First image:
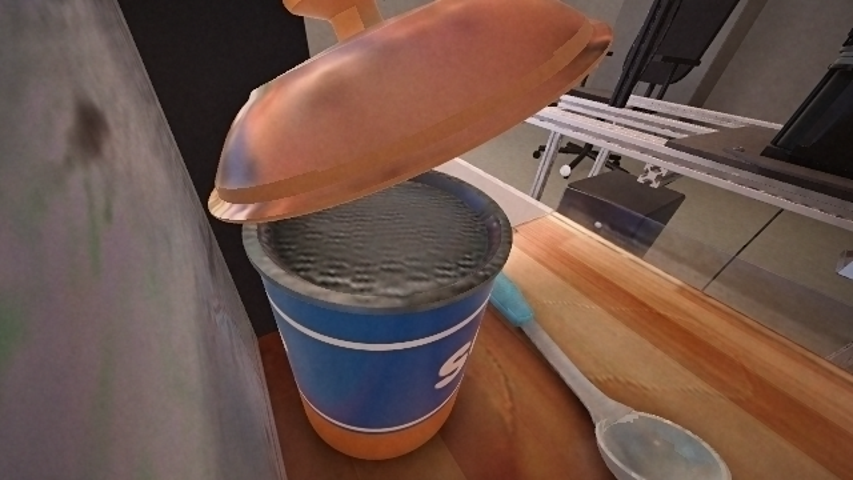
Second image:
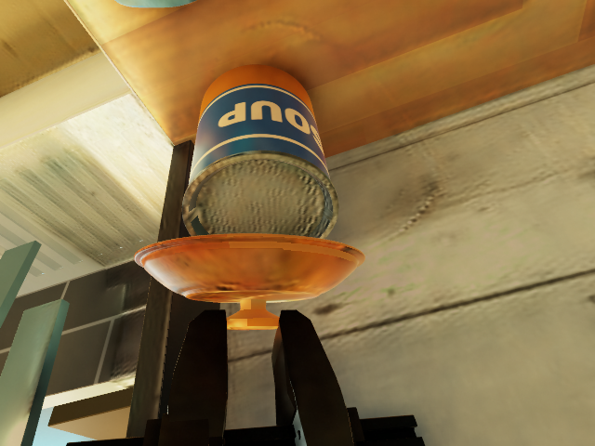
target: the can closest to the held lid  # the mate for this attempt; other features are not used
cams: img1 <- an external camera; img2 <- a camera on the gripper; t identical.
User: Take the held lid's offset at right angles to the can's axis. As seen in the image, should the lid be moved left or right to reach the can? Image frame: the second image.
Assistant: Right
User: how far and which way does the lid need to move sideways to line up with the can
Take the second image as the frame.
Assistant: 4.1 mm right
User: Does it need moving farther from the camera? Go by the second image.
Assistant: Yes.
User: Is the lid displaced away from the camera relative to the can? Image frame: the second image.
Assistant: No
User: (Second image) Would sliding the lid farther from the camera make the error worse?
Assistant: No
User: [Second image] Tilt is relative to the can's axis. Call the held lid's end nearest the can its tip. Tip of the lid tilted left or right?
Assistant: Right
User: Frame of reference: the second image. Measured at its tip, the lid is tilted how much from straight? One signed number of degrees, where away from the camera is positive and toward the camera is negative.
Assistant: -26°
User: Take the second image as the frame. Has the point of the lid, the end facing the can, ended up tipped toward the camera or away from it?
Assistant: Toward the camera
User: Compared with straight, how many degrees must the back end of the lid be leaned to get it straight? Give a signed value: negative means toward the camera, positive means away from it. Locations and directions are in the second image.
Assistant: -26°
